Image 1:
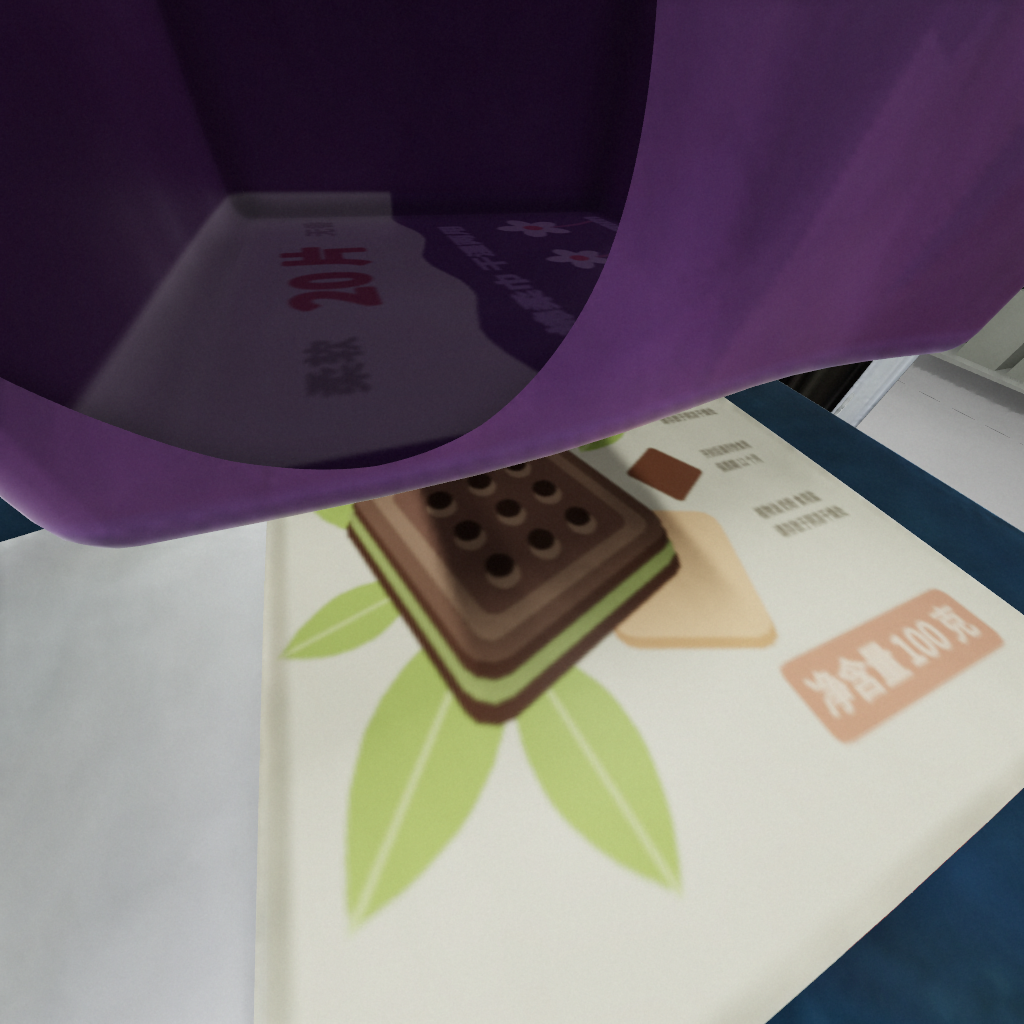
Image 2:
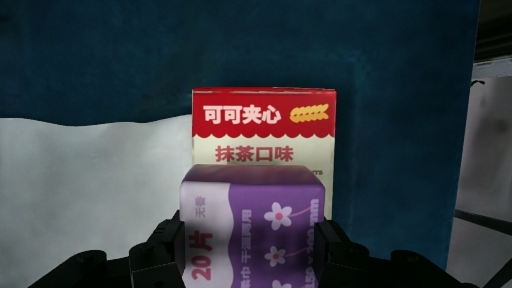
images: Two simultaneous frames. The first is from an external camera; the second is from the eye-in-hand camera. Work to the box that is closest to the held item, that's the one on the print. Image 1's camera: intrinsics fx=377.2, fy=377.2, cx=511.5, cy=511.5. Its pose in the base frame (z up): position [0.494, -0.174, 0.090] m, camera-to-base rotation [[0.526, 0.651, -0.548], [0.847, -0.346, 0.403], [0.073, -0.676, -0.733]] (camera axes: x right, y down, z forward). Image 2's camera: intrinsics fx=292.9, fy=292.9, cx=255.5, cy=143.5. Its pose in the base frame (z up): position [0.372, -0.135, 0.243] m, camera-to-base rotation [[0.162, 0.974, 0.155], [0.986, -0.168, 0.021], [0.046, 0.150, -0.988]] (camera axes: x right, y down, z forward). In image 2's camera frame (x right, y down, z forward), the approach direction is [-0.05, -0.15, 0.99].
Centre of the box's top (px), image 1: [537, 422]
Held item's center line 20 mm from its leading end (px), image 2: [247, 240]
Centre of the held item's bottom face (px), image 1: [506, 271]
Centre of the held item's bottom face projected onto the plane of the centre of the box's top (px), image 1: [496, 453]
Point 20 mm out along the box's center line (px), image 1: [551, 321]
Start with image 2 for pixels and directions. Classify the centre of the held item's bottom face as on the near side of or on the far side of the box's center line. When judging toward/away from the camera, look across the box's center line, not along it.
Far side
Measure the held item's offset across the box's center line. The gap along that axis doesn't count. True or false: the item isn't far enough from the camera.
False
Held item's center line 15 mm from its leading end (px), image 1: [511, 99]
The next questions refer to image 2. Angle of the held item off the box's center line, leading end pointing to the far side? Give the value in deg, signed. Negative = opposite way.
+1
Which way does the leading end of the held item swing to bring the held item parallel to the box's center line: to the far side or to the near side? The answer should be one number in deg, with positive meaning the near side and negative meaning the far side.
+1
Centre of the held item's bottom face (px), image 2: [247, 225]
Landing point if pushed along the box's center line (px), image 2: [247, 207]
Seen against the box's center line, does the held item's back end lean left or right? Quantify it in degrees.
Left, 1 degree
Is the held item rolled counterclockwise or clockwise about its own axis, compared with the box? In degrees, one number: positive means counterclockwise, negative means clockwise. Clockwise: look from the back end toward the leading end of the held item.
0
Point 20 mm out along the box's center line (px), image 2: [265, 208]
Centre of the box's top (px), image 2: [263, 197]
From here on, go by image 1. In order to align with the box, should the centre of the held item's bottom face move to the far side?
Yes
